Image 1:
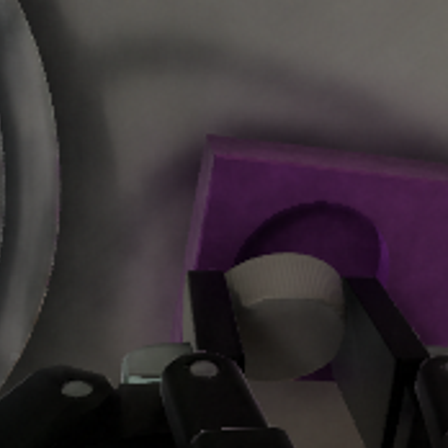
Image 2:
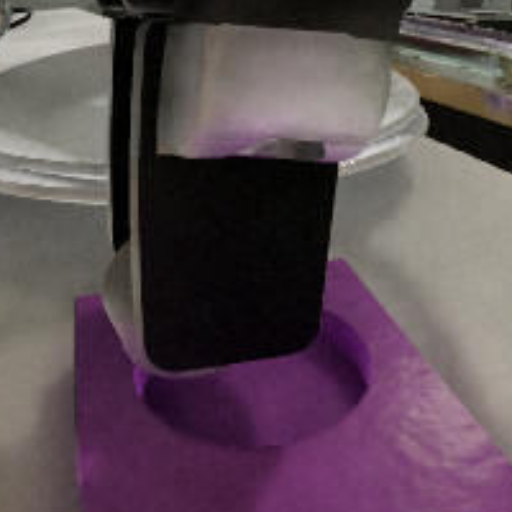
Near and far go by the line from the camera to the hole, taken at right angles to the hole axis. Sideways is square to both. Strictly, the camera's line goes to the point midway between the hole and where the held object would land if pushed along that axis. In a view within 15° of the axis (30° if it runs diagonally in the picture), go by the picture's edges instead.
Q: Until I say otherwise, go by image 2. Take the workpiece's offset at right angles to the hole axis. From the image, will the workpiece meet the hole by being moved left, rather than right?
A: No
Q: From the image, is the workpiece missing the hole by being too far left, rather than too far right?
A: Yes
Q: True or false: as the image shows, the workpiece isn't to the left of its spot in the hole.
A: False
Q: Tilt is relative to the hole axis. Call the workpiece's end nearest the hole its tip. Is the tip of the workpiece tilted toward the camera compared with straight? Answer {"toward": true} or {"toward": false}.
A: {"toward": false}
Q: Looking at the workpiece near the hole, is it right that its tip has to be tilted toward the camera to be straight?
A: Yes
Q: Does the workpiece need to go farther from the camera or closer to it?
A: Closer to the camera, by 7.4 mm.
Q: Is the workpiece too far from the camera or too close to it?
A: Too far from the camera, by 7.4 mm.
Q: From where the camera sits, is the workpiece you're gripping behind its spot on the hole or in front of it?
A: Behind
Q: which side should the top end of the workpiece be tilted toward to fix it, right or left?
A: right
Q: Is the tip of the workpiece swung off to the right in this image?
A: Yes.
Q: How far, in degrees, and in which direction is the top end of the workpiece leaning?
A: 17.1° to the left
